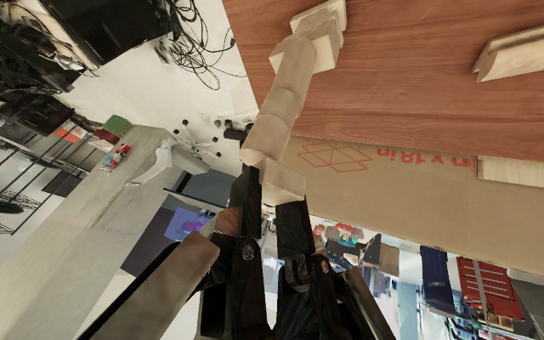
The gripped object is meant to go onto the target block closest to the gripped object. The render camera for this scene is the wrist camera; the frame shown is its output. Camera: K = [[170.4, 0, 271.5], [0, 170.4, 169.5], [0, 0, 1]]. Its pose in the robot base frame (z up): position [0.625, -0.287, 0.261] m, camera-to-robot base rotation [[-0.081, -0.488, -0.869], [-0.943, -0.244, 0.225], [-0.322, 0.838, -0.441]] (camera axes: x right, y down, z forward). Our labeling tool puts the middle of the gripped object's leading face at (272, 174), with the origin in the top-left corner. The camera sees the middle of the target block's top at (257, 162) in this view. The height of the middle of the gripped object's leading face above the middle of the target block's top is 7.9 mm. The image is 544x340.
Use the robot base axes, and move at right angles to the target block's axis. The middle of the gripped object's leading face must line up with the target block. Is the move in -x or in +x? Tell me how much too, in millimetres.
-x, 4.3 mm
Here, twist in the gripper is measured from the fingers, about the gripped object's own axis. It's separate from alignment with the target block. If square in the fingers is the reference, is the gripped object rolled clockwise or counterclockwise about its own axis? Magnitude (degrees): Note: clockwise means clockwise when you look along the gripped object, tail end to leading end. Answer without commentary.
0 degrees
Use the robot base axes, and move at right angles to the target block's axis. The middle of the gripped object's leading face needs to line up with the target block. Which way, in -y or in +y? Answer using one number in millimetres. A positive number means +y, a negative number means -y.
+13.9
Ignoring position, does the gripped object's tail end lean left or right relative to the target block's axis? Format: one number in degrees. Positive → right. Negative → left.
+9
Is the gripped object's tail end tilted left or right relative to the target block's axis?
right
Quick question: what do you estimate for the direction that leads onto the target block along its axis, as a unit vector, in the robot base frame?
[0.00, 0.00, -1.00]
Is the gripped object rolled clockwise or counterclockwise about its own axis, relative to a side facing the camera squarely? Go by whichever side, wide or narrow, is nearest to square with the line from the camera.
clockwise
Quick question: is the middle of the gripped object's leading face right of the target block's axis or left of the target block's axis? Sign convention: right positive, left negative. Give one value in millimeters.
+12.0
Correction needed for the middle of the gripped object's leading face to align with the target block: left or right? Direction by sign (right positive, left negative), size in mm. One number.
-12.0
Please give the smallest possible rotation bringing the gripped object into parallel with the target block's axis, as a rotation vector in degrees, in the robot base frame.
[-10, 1, 0]
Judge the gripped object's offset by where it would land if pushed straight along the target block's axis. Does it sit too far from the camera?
No.
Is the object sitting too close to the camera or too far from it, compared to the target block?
Too close
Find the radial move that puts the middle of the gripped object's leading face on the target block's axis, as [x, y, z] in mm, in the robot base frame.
[-4.3, 13.9, 0.0]
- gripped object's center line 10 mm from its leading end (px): (270, 188)
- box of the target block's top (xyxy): [238, 148, 277, 173]
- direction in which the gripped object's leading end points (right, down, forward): [0.16, -0.87, 0.46]
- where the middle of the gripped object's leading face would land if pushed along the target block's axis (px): (276, 163)
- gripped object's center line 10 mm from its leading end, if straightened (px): (267, 188)
